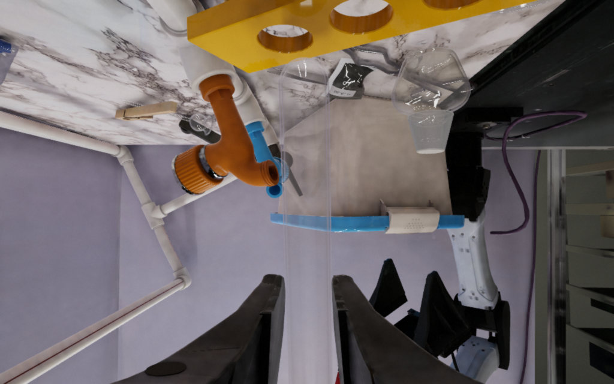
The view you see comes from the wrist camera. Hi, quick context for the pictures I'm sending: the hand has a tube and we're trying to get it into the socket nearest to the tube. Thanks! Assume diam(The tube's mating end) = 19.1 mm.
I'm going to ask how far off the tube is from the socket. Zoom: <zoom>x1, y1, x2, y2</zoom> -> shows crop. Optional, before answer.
<zoom>220, 0, 470, 250</zoom>
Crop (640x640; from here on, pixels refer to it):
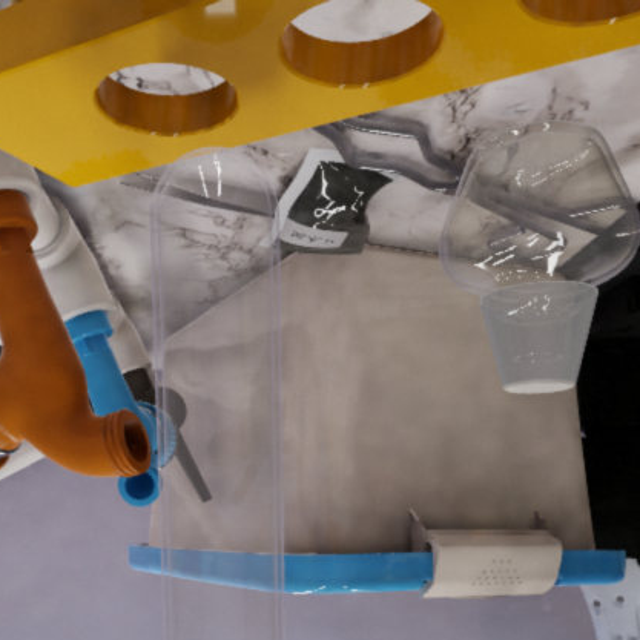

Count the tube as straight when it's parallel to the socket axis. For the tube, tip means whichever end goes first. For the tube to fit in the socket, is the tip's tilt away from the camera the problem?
No

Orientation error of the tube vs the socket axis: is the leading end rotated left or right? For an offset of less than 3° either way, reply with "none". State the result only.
none

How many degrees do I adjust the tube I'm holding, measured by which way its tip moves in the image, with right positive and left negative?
2°

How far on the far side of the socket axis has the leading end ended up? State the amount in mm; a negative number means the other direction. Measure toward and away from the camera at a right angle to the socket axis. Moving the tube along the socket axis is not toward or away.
-5.3

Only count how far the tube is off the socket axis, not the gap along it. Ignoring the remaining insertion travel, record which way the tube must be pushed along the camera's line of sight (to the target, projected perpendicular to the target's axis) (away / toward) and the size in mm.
Away, 5.3 mm
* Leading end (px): (213, 148)
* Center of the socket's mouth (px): (167, 102)
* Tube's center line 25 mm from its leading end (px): (217, 318)
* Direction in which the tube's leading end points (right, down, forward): [-0.02, -0.99, -0.14]
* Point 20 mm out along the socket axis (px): (166, 228)
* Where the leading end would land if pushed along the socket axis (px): (213, 86)
